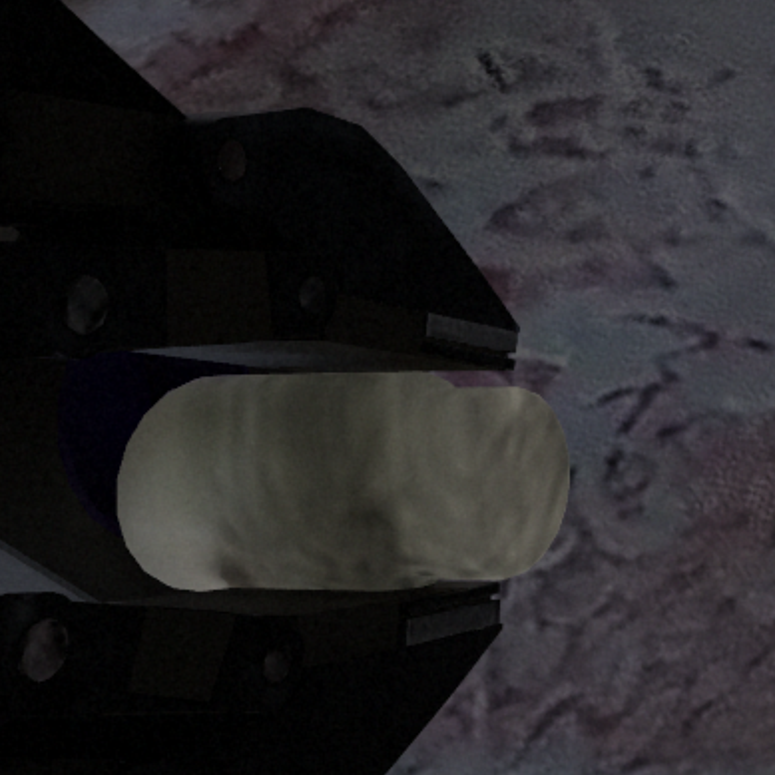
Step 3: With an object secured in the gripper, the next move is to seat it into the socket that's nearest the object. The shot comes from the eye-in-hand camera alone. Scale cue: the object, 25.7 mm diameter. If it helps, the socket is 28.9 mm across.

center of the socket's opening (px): [164, 410]
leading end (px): [201, 481]
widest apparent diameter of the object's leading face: 217 px
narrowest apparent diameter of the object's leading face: 169 px
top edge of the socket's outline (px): [170, 291]
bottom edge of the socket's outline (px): [158, 532]
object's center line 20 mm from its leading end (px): [343, 481]
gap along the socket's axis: 3.9 mm
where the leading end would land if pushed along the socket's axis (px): [172, 482]
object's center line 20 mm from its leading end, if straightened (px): [356, 476]
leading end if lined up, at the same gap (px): [193, 409]

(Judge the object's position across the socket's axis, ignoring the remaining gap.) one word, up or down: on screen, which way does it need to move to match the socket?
up

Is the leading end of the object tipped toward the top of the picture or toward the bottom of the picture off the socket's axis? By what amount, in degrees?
1° up

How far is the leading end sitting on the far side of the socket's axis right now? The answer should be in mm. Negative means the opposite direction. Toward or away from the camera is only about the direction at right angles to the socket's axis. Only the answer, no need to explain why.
1.9

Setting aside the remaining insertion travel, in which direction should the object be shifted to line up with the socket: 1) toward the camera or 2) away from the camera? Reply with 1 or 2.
1

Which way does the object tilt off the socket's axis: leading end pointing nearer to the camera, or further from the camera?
further

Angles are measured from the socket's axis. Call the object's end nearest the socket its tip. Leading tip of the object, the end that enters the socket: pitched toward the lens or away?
Away
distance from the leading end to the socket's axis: 9.0 mm
